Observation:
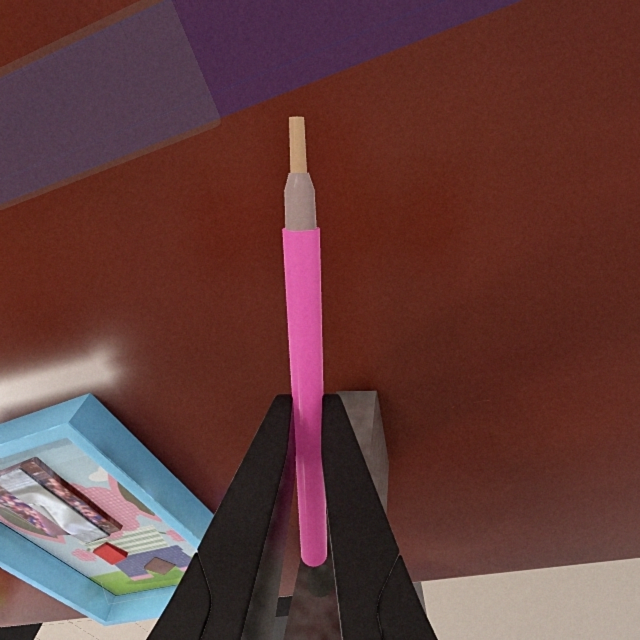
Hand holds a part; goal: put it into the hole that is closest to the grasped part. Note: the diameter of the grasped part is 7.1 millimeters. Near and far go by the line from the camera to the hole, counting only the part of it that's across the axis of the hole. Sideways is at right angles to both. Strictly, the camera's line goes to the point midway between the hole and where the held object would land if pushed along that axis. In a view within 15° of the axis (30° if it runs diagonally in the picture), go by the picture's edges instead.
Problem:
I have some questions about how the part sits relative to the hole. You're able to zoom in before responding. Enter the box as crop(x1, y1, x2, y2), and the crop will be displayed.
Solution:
crop(240, 470, 390, 620)
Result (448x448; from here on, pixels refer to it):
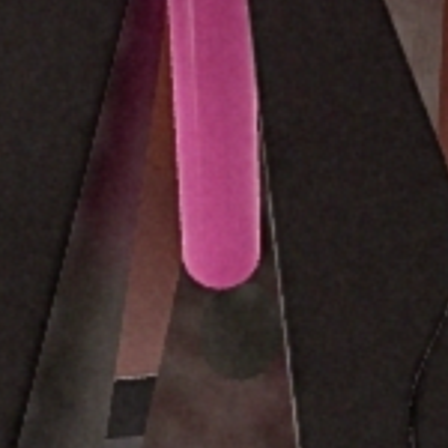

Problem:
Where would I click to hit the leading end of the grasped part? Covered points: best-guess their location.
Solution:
[221, 251]

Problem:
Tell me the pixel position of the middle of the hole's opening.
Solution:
[241, 330]

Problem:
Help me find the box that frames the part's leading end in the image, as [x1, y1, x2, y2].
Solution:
[182, 215, 259, 288]

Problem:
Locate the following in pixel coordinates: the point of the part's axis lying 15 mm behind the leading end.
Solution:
[216, 131]

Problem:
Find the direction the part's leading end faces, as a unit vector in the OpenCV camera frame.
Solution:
[0.02, 0.93, 0.37]

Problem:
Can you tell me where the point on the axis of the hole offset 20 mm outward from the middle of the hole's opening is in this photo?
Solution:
[195, 223]

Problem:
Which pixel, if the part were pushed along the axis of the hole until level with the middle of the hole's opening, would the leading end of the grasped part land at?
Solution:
[241, 299]

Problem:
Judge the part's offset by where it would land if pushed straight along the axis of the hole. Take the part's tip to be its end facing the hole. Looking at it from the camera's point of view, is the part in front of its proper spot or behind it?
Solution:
behind

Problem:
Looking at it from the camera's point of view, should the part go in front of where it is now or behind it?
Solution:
front

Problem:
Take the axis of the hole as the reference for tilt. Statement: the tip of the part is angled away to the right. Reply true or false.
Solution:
false

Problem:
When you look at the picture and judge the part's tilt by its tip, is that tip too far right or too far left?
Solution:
The tip is too far left.

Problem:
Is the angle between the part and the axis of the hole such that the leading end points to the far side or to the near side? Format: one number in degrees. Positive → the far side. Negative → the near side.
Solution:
-6.2

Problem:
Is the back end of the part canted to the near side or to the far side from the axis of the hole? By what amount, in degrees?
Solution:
6.2° to the far side
